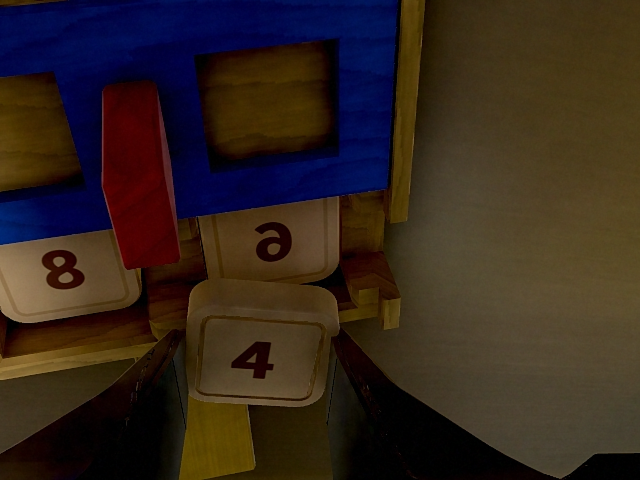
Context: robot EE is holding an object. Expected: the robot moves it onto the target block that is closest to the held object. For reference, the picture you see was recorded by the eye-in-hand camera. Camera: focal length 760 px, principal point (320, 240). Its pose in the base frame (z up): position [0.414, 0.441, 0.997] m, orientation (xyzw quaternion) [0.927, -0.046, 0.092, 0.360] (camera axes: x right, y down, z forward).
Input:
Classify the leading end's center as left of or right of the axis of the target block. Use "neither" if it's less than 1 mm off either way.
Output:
left
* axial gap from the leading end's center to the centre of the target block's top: 1.46 cm
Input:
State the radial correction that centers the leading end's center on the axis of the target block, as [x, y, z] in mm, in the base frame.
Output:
[5.6, 9.7, 0.0]
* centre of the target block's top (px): (272, 241)
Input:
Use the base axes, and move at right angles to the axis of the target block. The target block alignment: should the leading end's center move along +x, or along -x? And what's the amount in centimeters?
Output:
0.56 cm +x
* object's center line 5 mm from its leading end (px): (259, 350)
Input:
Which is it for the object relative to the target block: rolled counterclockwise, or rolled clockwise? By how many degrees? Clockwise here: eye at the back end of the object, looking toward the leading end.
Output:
10.6° clockwise
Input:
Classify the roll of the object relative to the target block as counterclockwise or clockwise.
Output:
clockwise
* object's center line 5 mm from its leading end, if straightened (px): (263, 350)
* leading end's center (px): (259, 331)
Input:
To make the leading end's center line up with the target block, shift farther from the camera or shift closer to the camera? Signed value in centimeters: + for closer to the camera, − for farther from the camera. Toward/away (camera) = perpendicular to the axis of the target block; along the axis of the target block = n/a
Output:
0.92
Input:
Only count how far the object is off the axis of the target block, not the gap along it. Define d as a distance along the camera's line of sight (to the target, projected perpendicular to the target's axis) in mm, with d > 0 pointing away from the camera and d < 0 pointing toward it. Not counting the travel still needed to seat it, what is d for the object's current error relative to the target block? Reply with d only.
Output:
9.2
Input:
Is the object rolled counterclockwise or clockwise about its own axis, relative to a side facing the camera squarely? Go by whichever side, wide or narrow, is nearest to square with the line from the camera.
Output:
clockwise
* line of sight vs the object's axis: 47.3°
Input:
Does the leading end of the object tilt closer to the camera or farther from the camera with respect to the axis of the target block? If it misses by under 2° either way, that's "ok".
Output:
farther
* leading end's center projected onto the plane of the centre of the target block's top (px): (249, 279)
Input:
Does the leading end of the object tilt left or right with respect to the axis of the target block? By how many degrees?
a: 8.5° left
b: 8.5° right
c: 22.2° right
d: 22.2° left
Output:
b
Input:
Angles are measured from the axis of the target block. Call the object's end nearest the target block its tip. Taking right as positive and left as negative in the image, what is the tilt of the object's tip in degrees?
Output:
8.5°
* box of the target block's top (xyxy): [193, 176, 340, 300]
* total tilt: 8.9°
